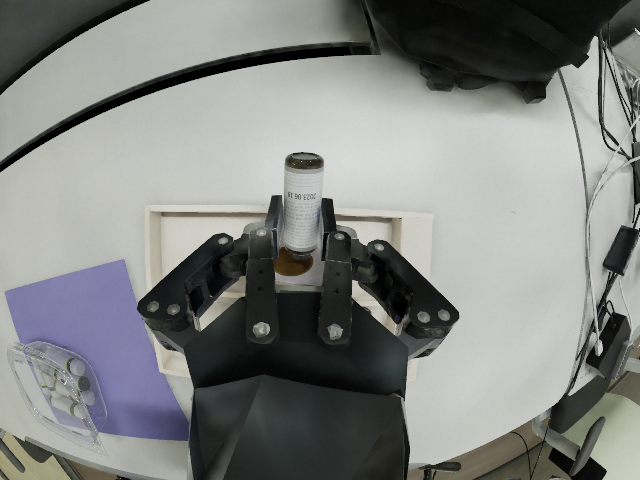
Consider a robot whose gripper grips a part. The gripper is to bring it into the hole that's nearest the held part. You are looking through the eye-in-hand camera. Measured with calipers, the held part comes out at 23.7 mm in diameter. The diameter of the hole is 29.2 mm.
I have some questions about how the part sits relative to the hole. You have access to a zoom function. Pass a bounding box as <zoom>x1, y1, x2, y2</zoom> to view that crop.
<zoom>220, 130, 410, 320</zoom>
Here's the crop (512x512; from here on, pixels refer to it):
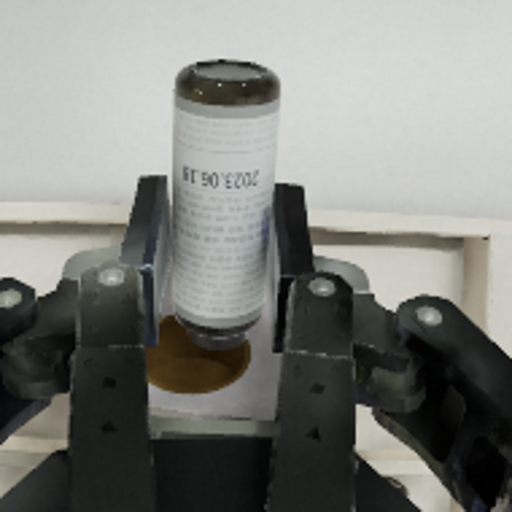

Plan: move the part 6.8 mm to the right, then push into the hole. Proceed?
No. That move goes the wrong way. Swing the part's tail end 6 degrees toward the viewer, pivoting on its leading end. Shift the part 6.8 mm to the left. Then push it straight in.
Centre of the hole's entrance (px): (191, 351)
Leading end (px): (217, 331)
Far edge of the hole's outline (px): (192, 316)
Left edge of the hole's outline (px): (136, 350)
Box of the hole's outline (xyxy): [136, 316, 245, 390]
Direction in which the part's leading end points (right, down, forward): [-0.07, 0.84, 0.53]
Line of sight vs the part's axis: 55 degrees
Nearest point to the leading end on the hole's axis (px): (191, 331)
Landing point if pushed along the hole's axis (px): (216, 351)
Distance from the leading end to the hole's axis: 6.8 mm
